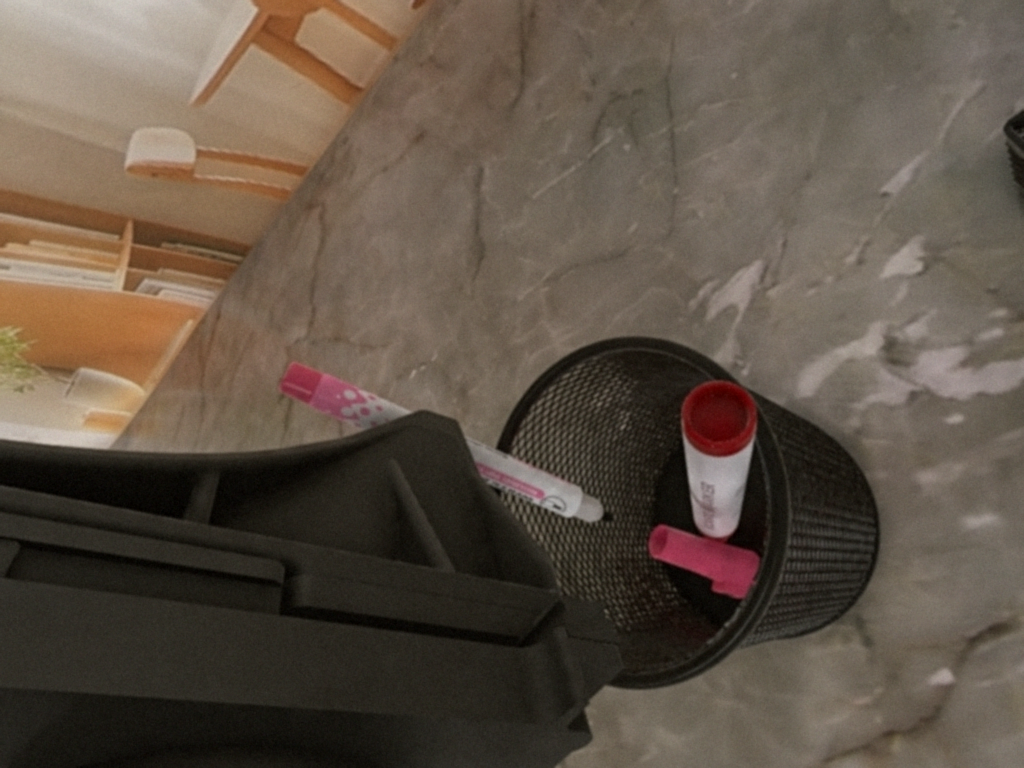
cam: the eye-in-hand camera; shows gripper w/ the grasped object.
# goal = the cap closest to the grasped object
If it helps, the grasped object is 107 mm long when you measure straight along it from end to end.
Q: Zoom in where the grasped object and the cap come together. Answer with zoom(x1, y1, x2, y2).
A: zoom(520, 410, 720, 610)
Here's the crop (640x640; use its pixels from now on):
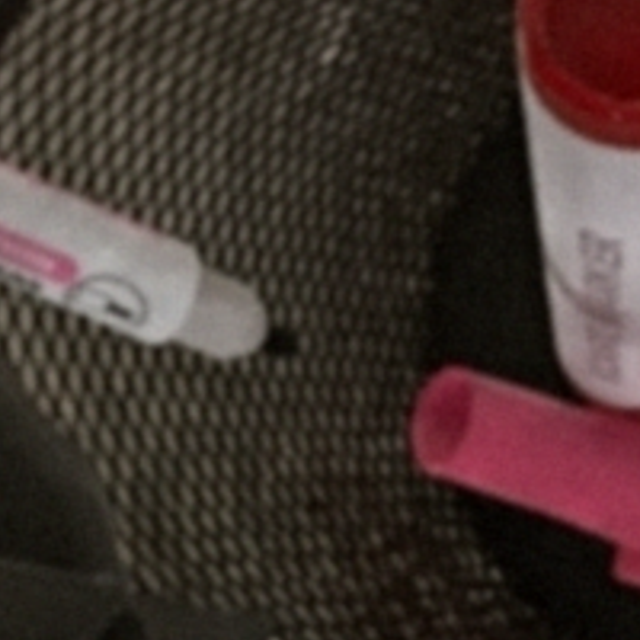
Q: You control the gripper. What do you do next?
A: Swing the grasped object's rear end 4.0 degrees toward the bottom of the picture, pivoting on its leading end. Shift the grasped object 0.16 cm toward the bottom of the picture. Then slide it straight in.
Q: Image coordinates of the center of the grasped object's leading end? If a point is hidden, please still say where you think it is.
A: [300, 351]
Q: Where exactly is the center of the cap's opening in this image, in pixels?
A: [441, 418]
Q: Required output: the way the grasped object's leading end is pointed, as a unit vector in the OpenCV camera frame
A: [0.86, 0.42, 0.28]
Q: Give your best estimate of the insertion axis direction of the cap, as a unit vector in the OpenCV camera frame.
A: [0.90, 0.36, 0.27]
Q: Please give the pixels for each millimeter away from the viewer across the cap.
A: 5.6
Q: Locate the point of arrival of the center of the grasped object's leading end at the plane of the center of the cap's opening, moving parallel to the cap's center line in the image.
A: [447, 403]
